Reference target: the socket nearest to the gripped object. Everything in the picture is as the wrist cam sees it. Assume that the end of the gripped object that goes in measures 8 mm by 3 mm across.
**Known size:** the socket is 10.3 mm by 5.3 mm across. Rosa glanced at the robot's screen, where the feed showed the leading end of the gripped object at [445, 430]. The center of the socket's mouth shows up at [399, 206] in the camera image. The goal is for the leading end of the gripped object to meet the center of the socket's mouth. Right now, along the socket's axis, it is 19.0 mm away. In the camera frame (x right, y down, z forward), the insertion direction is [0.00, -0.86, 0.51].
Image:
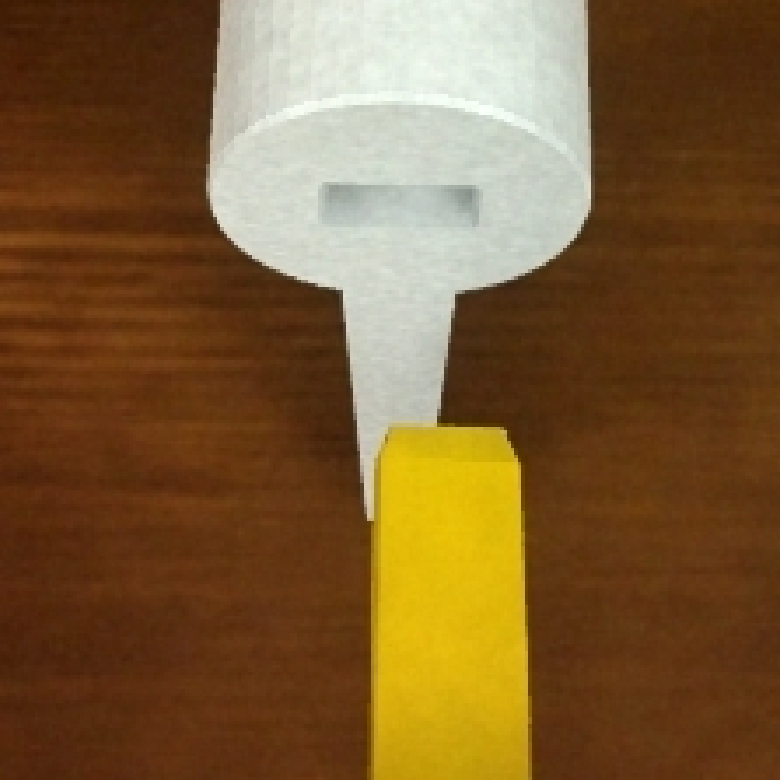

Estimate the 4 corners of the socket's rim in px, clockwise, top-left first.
[317, 183], [482, 186], [479, 229], [320, 225]
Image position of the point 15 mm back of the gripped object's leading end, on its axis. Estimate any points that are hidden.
[448, 668]
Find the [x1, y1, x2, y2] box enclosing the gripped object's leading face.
[381, 417, 509, 442]
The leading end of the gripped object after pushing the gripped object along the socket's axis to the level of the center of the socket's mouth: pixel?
[448, 146]
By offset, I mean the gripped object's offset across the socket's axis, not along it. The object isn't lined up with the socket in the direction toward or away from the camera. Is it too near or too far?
Too near
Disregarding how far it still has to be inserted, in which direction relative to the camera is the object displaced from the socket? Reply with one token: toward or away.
toward
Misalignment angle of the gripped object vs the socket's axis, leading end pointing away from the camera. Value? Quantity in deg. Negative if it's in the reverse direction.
9.7
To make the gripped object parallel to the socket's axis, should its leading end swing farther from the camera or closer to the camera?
closer
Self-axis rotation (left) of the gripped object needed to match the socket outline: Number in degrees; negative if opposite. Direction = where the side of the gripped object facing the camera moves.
2.6
